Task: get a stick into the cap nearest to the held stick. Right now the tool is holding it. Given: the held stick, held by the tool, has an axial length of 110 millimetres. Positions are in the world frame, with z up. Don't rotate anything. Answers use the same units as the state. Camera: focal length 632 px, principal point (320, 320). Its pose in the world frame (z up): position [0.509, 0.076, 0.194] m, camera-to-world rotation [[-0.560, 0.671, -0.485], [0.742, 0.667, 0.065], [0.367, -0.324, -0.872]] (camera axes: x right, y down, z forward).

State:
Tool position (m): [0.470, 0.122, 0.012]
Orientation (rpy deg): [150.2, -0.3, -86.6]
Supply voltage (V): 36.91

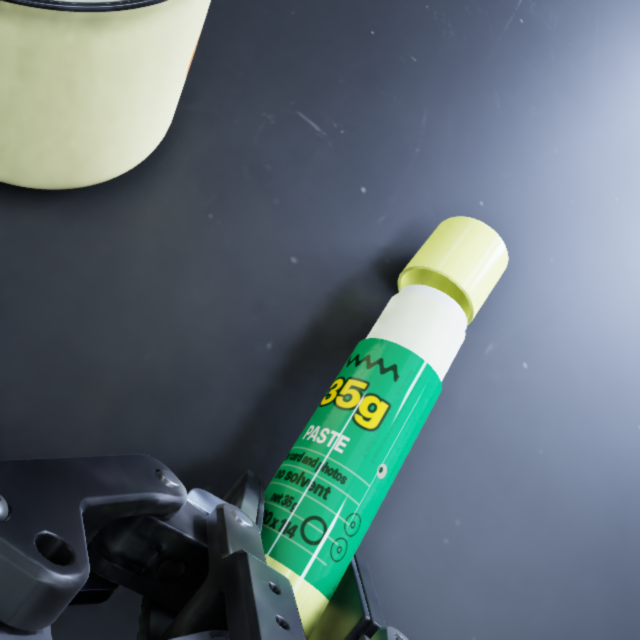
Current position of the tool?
[0.470, 0.122, 0.012]
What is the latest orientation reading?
[150.2, -0.3, -86.6]
